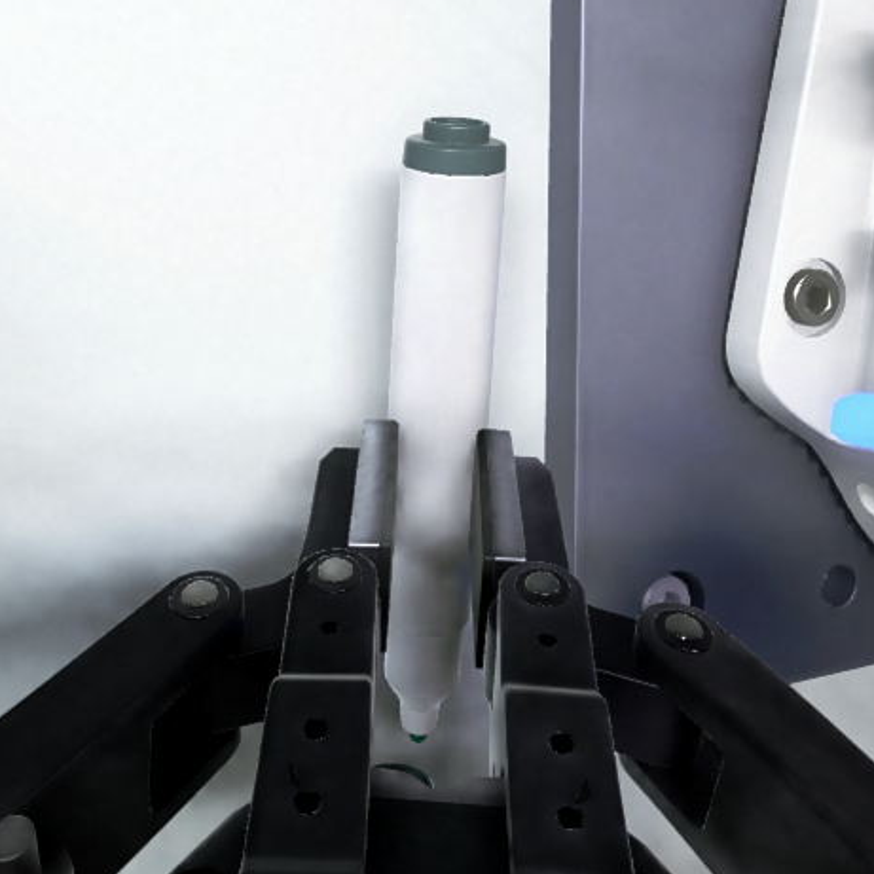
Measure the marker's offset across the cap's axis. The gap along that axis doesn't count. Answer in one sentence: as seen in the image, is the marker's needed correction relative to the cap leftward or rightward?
Its needed correction is leftward.

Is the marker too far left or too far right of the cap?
right

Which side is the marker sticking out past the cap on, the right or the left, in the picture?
right

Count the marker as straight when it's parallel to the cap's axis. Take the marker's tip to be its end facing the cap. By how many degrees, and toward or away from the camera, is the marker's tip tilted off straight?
11 degrees, away from the camera.

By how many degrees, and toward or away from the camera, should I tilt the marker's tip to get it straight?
11 degrees, toward the camera.

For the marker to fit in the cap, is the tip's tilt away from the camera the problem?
Yes

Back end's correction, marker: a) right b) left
b
